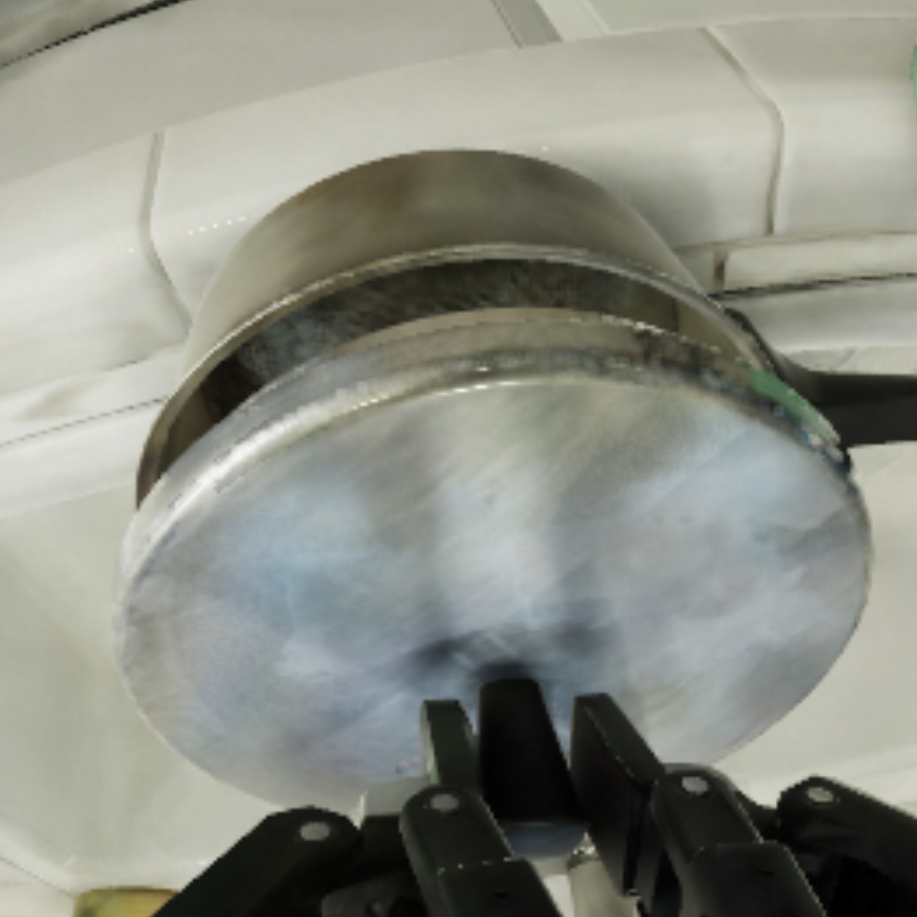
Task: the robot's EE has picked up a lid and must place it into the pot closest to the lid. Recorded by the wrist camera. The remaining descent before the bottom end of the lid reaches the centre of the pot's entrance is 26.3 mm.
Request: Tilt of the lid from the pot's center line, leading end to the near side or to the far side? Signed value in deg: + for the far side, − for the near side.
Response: +5
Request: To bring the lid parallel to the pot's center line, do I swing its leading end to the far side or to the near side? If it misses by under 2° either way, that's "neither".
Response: near side
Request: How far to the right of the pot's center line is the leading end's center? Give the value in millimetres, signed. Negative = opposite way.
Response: +2
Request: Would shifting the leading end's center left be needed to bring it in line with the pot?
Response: yes
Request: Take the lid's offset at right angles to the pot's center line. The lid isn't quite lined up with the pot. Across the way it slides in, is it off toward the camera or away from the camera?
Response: toward
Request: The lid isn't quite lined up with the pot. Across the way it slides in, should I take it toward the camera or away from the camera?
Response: away
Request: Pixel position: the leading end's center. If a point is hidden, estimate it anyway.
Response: (491, 582)
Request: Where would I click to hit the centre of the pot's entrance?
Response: (472, 520)
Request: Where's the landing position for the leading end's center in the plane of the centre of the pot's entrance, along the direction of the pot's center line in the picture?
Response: (474, 487)
